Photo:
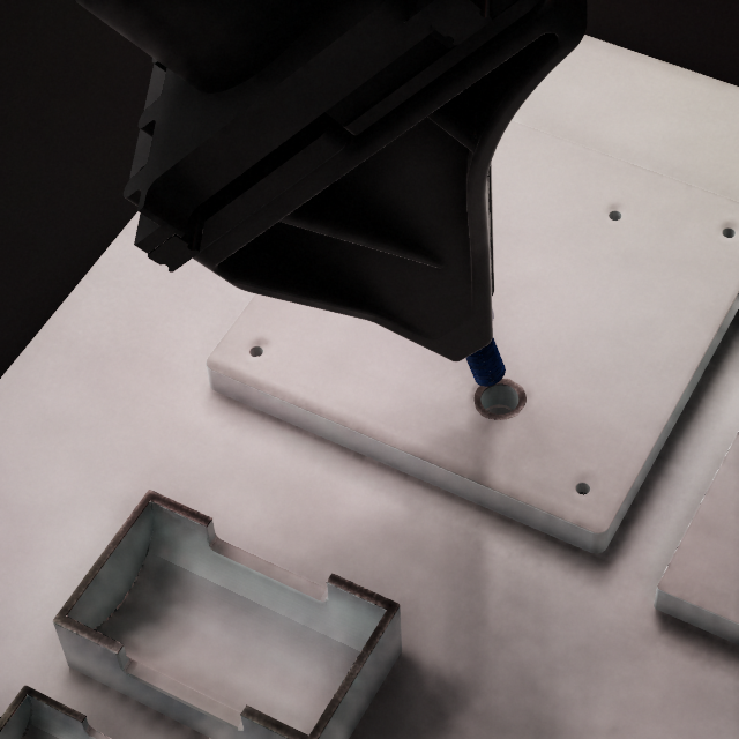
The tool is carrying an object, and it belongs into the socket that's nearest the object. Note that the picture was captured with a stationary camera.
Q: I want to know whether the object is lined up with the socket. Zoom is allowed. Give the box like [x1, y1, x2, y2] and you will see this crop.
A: [420, 310, 540, 430]
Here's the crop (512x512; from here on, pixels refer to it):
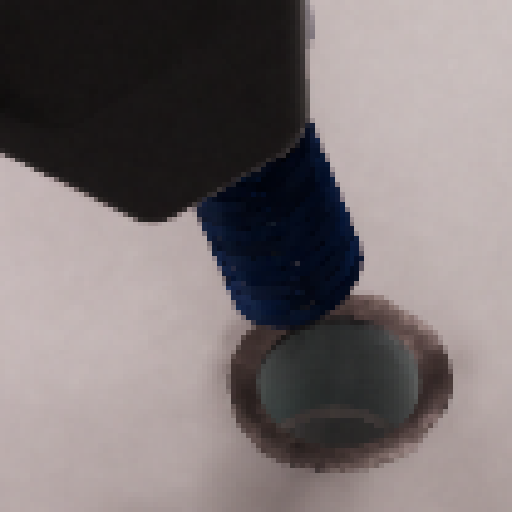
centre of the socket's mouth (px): [339, 381]
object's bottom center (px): [297, 275]
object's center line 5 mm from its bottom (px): [275, 220]
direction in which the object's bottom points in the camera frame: [0.30, 0.62, 0.72]
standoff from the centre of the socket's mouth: 0.007 m
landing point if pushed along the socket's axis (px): [296, 343]
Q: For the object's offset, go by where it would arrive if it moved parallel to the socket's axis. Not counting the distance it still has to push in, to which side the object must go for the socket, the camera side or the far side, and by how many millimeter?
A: To the camera side, 3 mm.
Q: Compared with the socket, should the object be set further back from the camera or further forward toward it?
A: Further forward
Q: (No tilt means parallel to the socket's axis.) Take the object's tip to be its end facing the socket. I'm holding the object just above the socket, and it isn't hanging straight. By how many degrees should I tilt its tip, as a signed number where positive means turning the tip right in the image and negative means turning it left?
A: -15°
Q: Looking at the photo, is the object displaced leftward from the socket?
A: Yes
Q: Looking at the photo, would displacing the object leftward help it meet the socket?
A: No
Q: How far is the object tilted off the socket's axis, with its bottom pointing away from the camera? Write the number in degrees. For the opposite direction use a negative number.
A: -3
